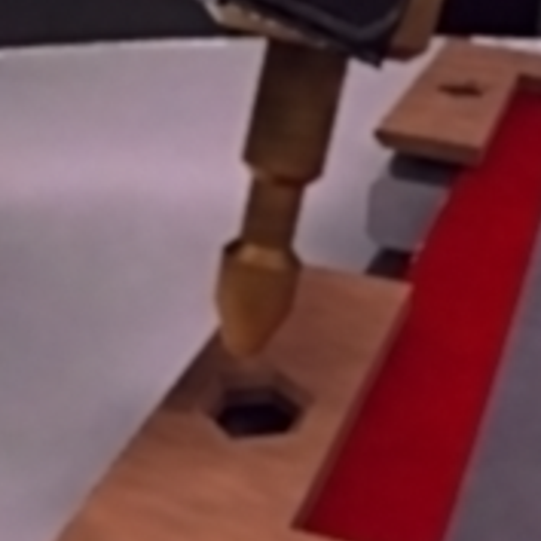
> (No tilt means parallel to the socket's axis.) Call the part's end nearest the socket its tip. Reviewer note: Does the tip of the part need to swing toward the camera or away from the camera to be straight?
The tip needs to swing 14° away from the camera.
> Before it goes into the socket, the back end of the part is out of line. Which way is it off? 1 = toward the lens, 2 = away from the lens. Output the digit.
2
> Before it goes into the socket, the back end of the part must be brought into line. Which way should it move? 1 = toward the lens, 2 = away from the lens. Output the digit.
1
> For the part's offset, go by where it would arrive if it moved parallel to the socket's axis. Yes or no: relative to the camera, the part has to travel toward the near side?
No
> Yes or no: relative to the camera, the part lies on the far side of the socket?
No
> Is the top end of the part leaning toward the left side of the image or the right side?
Right side
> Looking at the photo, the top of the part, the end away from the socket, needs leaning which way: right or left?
left
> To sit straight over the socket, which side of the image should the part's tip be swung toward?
Right
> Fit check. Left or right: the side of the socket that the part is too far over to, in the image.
Left
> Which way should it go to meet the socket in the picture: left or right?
Right
